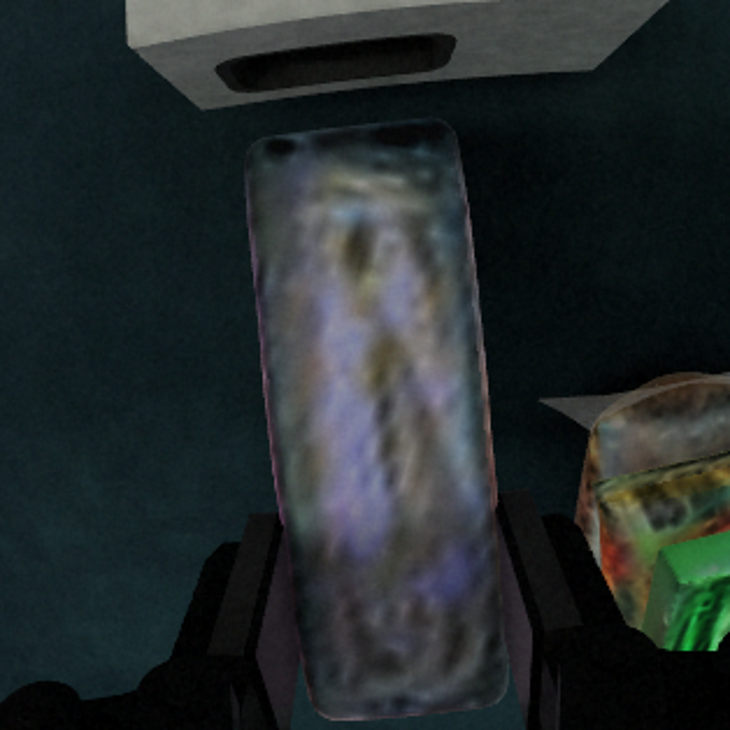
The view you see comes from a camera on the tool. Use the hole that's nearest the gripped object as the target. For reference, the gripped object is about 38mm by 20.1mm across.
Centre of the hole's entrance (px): (336, 64)
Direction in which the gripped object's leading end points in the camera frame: [-0.11, -0.98, 0.15]
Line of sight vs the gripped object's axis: 68 deg
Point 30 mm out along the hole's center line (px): (354, 219)
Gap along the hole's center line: 14.7 mm
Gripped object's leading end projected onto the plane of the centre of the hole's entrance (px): (340, 63)
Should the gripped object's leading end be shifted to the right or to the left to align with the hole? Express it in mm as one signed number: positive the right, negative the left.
-0.7
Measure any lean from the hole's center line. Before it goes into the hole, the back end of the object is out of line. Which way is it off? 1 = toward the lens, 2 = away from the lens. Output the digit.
1
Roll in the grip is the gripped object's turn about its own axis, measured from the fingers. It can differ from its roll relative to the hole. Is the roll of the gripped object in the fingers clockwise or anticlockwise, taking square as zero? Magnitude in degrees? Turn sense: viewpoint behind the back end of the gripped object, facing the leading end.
Anticlockwise, 1 deg
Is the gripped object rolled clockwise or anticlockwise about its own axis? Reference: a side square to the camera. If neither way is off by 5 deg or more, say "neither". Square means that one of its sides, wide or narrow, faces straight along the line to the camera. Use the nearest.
neither
